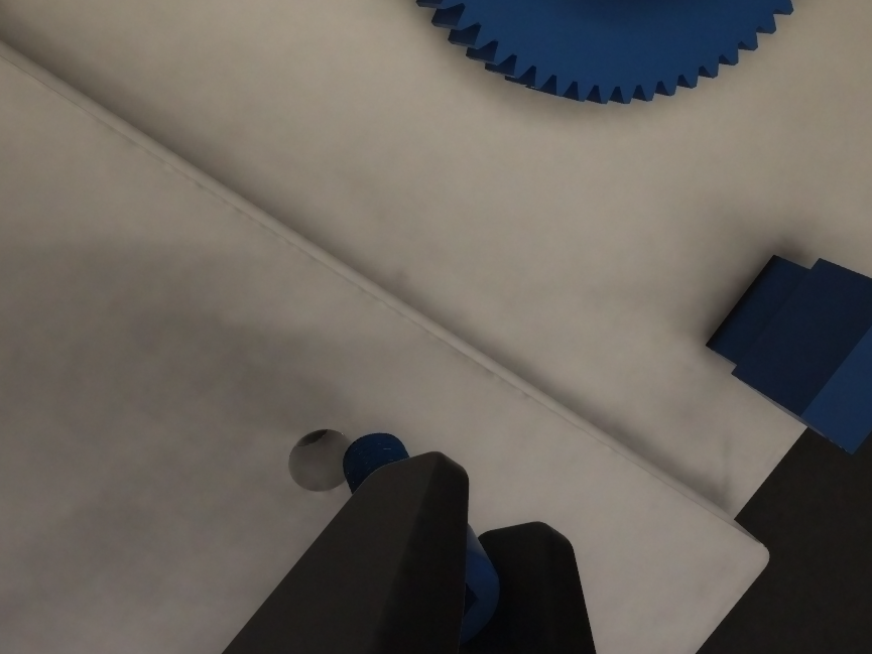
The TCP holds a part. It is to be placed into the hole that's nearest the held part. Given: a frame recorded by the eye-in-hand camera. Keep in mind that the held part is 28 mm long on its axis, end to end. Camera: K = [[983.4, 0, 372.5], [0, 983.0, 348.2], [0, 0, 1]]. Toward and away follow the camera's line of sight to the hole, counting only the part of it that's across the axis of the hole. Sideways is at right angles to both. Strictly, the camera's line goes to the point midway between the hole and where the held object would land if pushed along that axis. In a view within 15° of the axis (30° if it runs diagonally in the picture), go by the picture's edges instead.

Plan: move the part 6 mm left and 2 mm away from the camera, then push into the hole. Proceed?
Not yet. Swing the part's rear end 3.0 degrees right and 2.6 degrees towards the camera, pivoting on its leading end. Then make that move, and slide it straight in.
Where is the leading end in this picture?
(373, 459)
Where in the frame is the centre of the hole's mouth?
(322, 461)
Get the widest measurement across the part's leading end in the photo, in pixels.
66
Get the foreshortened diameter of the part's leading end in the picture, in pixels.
55
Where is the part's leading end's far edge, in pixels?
(386, 483)
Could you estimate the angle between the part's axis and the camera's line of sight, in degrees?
33.7
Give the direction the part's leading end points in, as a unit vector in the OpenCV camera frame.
[-0.23, -0.41, 0.88]
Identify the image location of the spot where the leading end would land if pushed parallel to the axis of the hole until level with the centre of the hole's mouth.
(355, 428)
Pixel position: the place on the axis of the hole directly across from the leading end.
(338, 494)
